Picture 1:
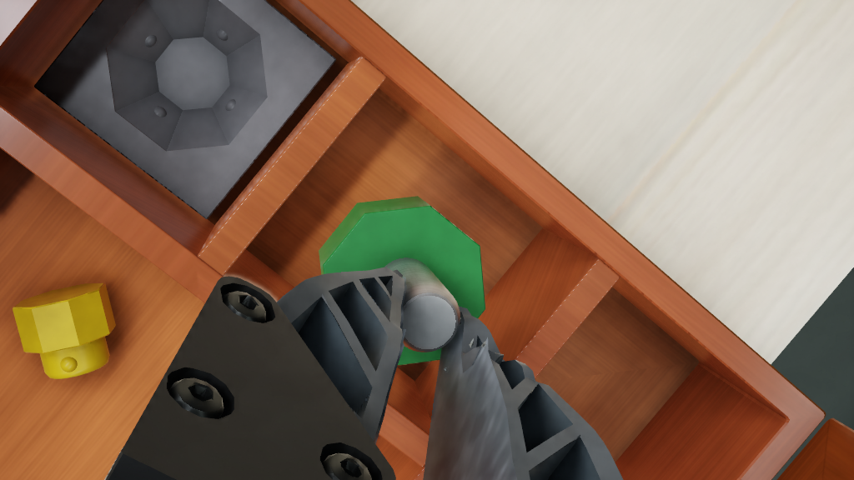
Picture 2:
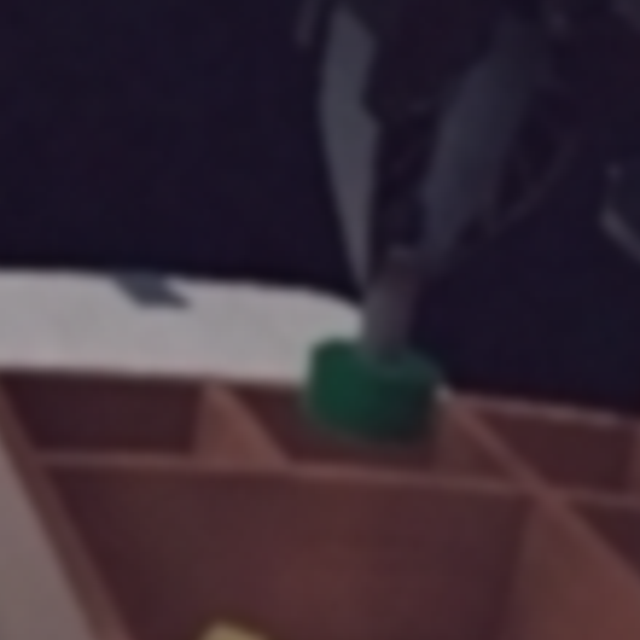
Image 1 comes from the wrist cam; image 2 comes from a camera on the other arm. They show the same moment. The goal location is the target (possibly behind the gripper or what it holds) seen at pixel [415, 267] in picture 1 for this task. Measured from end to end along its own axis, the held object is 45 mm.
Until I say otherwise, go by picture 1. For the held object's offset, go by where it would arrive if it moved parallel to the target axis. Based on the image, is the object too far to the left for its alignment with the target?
Yes
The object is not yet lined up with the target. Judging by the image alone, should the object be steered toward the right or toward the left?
Toward the right
